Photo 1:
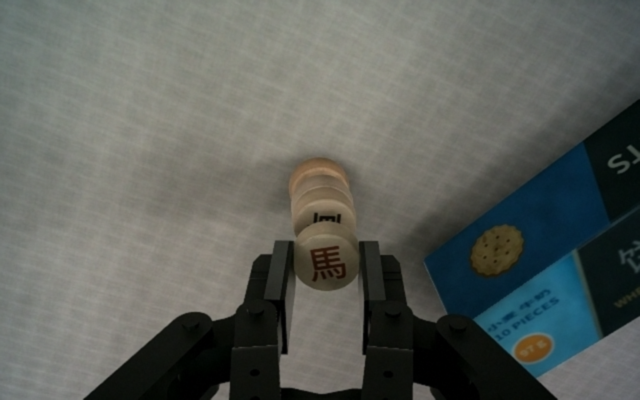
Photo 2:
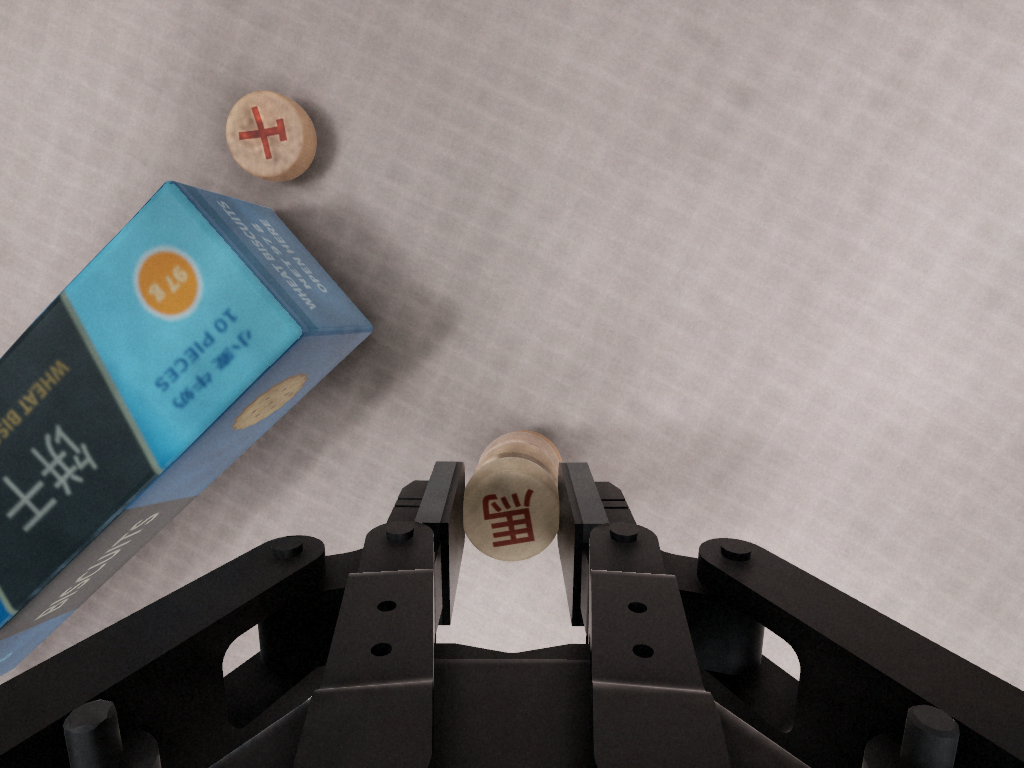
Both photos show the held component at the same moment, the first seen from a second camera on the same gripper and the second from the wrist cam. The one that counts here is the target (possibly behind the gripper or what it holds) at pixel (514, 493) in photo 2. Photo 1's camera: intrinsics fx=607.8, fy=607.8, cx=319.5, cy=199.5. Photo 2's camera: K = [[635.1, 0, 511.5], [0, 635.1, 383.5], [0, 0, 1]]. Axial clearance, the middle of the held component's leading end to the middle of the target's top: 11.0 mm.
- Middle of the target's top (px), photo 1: [325, 226]
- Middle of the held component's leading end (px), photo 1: [326, 248]
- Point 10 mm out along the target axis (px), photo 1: [327, 241]
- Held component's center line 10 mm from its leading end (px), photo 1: [326, 263]
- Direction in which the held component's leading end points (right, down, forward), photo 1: [0.02, -0.47, 0.88]
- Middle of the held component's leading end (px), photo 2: [511, 499]
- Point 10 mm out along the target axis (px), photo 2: [510, 506]
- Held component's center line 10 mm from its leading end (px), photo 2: [511, 517]
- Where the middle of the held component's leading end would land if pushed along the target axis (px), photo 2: [515, 485]
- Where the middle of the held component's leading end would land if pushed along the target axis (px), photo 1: [324, 232]
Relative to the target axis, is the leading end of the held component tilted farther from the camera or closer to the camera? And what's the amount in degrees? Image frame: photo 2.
1.8° closer
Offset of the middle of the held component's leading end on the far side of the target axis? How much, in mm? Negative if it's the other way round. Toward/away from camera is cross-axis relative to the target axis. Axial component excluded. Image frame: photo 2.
-2.3
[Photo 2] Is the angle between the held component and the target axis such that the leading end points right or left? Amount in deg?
6.5° left
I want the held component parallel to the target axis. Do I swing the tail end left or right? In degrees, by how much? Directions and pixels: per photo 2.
6.5° left
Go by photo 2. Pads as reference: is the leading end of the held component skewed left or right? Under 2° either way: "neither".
neither
